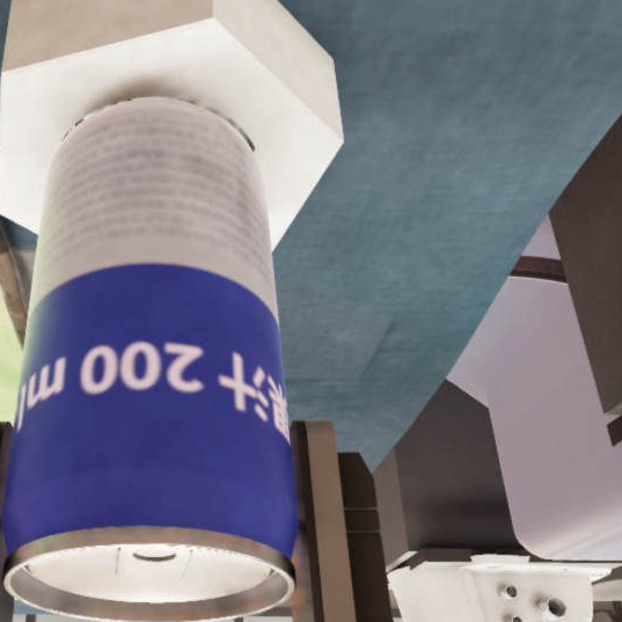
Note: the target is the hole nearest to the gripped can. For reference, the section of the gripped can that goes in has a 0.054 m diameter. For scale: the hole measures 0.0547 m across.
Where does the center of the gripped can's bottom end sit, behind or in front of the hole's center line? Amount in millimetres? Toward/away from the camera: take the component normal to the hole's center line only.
in front, 7.4 mm
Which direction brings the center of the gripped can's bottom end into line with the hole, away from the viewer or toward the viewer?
away
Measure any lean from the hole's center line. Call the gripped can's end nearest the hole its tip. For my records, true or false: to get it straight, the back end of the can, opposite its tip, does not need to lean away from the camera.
False
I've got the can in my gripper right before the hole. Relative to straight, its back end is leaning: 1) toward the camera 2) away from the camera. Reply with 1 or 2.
1
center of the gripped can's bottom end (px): (155, 177)
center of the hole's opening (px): (157, 180)
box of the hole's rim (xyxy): [53, 96, 260, 244]
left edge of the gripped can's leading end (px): (60, 176)
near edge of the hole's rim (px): (158, 96)
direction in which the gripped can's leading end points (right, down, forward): [0.02, -0.86, 0.50]
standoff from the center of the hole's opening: 5.8 mm
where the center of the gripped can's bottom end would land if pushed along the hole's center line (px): (155, 160)
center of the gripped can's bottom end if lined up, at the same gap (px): (157, 197)
